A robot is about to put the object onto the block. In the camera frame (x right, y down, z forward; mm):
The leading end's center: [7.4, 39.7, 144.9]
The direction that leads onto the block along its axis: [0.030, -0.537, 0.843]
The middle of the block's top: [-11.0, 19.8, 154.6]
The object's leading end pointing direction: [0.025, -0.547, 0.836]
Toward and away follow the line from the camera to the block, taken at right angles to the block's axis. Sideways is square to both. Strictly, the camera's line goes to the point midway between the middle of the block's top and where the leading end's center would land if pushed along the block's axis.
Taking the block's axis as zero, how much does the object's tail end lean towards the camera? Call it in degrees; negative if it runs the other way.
-1
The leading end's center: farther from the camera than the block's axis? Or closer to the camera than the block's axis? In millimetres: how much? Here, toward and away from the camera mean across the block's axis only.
10.6 mm farther
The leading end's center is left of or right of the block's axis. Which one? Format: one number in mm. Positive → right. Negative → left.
19.5
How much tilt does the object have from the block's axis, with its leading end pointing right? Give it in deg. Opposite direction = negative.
0
